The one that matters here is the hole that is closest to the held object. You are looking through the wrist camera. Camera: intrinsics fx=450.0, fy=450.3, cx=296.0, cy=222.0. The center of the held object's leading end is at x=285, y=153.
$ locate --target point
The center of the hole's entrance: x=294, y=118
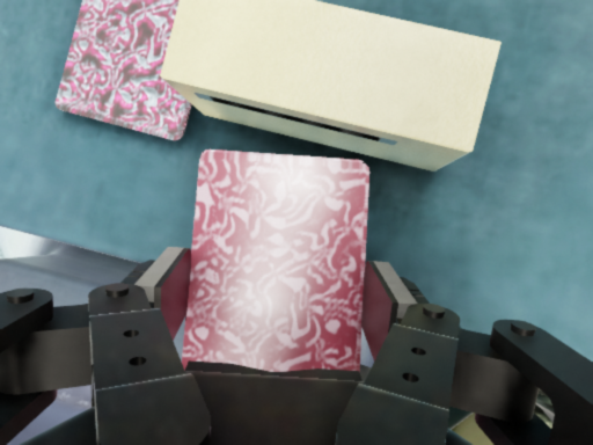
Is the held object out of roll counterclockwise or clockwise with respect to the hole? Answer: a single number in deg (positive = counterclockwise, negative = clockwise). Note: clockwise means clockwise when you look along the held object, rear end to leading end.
-6

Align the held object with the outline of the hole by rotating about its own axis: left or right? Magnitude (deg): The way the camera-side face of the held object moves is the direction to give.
Left, 6°

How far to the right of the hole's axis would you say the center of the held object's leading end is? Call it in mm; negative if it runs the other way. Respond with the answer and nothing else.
0.0

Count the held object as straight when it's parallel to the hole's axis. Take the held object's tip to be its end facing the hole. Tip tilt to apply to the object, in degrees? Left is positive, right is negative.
-10°

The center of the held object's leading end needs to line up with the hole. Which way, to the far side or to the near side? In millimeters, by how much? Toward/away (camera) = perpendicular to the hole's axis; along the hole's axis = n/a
Far side, 2.2 mm

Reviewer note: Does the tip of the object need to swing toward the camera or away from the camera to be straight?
The tip needs to swing 7° toward the camera.

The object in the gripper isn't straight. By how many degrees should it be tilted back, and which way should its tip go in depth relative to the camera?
7°, tip toward the camera

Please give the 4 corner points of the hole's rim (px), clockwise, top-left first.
x=208, y=95, x=380, y=137, x=378, y=141, x=213, y=101

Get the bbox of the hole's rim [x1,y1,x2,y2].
[208, 95, 380, 141]

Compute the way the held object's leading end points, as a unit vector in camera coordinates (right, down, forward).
[0.06, -0.99, 0.10]

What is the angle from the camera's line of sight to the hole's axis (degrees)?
78°

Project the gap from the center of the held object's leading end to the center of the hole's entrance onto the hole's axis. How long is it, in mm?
12.8 mm

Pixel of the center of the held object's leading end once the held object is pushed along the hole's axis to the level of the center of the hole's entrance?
x=294, y=117
